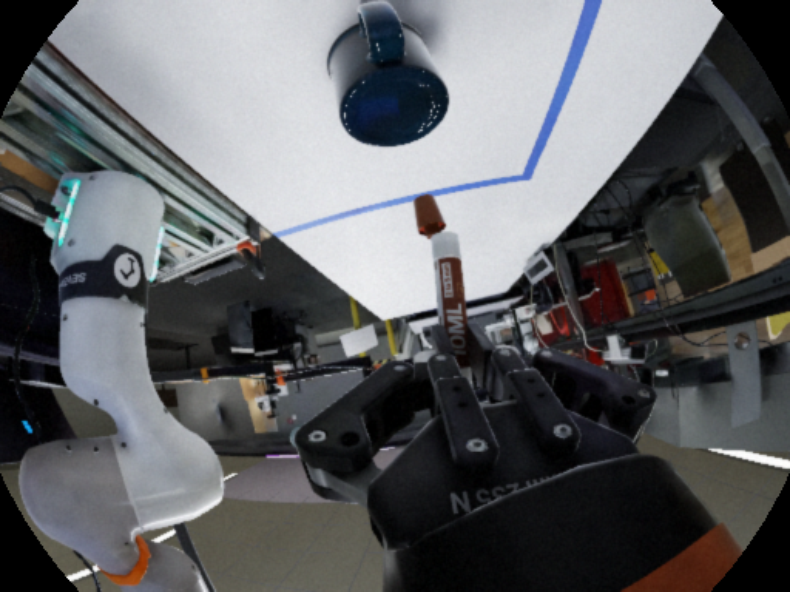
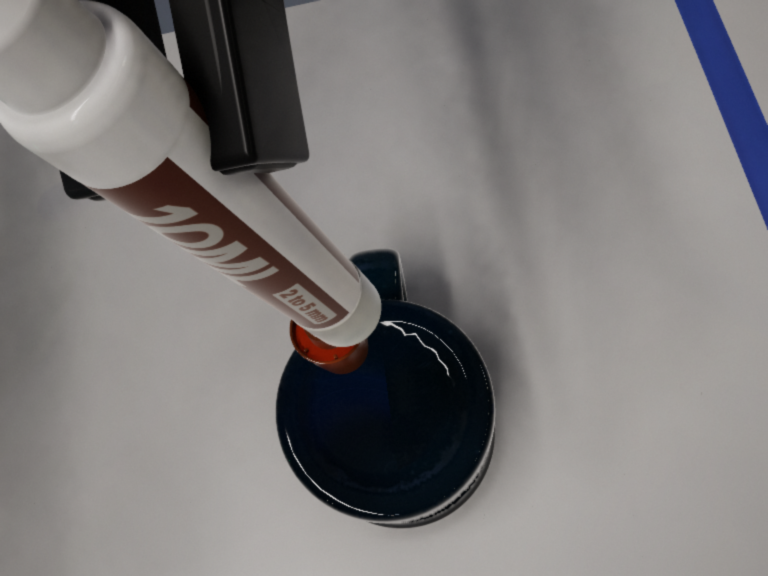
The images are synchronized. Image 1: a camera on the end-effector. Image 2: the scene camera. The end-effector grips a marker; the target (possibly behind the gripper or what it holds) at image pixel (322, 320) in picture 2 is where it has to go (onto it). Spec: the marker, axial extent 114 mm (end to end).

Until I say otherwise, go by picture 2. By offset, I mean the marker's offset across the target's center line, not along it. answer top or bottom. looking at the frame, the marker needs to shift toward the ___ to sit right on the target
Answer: bottom
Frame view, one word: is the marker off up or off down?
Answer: up
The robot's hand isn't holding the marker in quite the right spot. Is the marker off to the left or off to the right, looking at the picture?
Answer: It's off to the right.
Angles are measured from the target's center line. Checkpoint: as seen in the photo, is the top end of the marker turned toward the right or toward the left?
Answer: left
